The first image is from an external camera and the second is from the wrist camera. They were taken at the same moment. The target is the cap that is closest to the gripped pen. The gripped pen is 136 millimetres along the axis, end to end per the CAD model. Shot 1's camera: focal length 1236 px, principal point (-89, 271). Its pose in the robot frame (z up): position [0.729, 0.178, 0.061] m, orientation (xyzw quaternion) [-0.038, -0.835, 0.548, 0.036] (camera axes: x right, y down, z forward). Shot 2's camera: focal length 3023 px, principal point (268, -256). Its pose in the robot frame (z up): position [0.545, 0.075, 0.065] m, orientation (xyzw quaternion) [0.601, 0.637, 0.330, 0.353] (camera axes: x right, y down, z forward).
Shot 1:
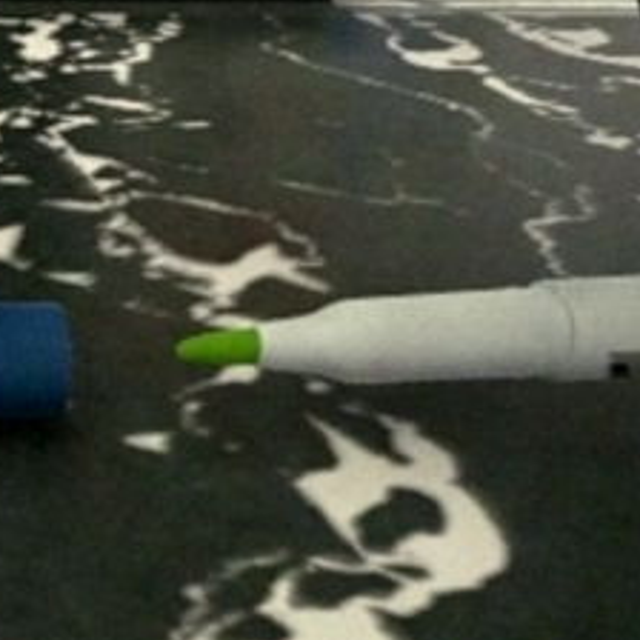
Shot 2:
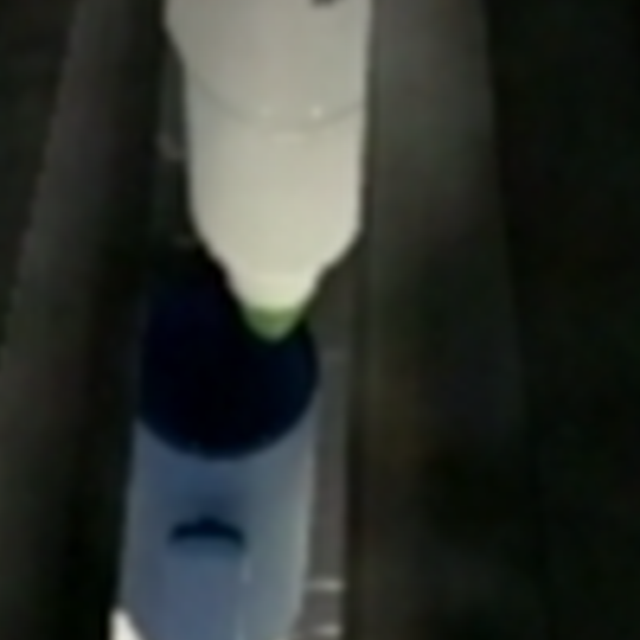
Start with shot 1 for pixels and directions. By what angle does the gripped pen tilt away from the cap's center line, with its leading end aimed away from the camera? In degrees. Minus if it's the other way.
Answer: 0.3

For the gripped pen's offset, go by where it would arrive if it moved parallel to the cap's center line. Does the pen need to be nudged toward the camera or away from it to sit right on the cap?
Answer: Away from it

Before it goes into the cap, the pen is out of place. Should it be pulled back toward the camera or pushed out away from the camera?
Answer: Pushed out

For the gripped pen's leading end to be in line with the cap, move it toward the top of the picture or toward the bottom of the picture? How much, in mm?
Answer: 0.4 mm down

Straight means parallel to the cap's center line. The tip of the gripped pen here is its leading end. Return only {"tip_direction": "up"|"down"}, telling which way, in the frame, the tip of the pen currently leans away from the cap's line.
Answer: {"tip_direction": "down"}

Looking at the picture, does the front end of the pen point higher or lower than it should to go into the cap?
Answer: lower
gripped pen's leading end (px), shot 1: (176, 350)
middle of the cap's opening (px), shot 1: (58, 358)
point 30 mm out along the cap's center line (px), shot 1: (355, 350)
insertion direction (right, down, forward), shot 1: [-0.99, 0.02, -0.10]
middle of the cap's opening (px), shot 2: (220, 365)
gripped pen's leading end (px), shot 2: (270, 325)
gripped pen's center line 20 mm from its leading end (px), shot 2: (279, 171)
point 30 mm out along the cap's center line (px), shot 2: (230, 129)
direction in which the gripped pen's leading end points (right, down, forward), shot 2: [-0.02, 0.51, 0.86]
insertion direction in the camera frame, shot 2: [-0.03, 0.54, 0.84]
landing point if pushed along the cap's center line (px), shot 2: (264, 400)
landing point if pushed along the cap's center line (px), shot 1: (65, 353)

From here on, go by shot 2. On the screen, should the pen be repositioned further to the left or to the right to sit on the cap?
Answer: It should be repositioned further to the left.

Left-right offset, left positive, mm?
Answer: -2.5 mm
